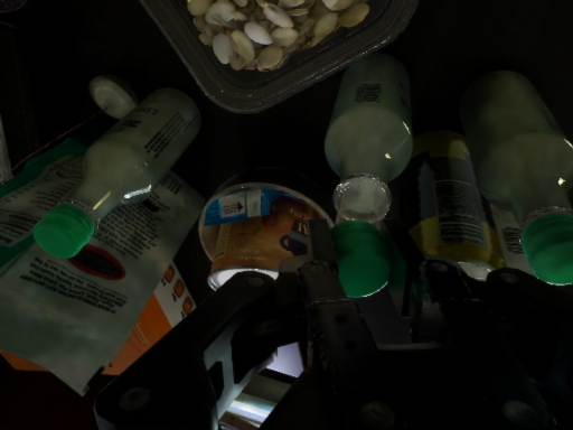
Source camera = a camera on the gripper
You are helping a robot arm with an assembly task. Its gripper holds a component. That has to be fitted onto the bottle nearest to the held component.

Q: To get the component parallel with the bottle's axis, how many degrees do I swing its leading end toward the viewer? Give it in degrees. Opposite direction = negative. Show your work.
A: Leading end at x=351, y=244
10 mm back along its center line: x=355, y=260
If it were straight, that would be at x=349, y=261
The difference has a component of 1.3 px toward the viewer
At about 1.87 px/mm, that's 1.3 / 1.87 = 0.7 mm
Its rear end leans asin(0.7 / 10) = 4° that way, so its leading end points away from the viewer
Answer: 4

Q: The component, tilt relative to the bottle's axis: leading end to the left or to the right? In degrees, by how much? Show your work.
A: Leading end at x=351, y=244
10 mm back along its center line: x=355, y=260
If it were straight, that would be at x=349, y=261
The difference has a component of 5.9 px to the right
At about 2.6 px/mm, that's 5.9 / 2.6 = 2.3 mm
Its rear end leans asin(2.3 / 10) = 13° that way, so its leading end points to the left
Answer: left, 13 deg

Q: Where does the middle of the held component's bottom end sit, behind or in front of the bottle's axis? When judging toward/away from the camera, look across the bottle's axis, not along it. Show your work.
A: Leading end at x=351, y=244, bottle at x=359, y=222
Gap along the axis ≈ 14.1 mm
Pushed straight on, it lands at x=354, y=223
Its miss has a component of 1.7 px away from the viewer
Scale that way ≈ 1.81 px/mm
Offset = 1.7 / 1.81 = 0.9 mm
Answer: behind

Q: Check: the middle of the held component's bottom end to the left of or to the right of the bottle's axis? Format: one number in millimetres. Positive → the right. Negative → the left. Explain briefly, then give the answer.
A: Leading end at x=351, y=244, bottle at x=359, y=222
Gap along the axis ≈ 14.1 mm
Pushed straight on, it lands at x=354, y=223
Its miss has a component of 4.6 px to the left
Scale that way ≈ 2.34 px/mm
Offset = 4.6 / 2.34 = 2.0 mm
Answer: -2.0

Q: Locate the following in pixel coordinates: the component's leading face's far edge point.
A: x=349, y=268

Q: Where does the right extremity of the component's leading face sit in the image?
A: x=382, y=244

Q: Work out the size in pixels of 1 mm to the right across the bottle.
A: 2.3

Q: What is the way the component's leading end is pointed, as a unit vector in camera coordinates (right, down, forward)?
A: [-0.03, -0.56, 0.83]

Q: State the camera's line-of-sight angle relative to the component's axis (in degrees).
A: 39 deg

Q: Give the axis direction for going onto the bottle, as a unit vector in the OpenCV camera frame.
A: [0.20, -0.60, 0.77]

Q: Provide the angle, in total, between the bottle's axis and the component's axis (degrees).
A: 14 deg
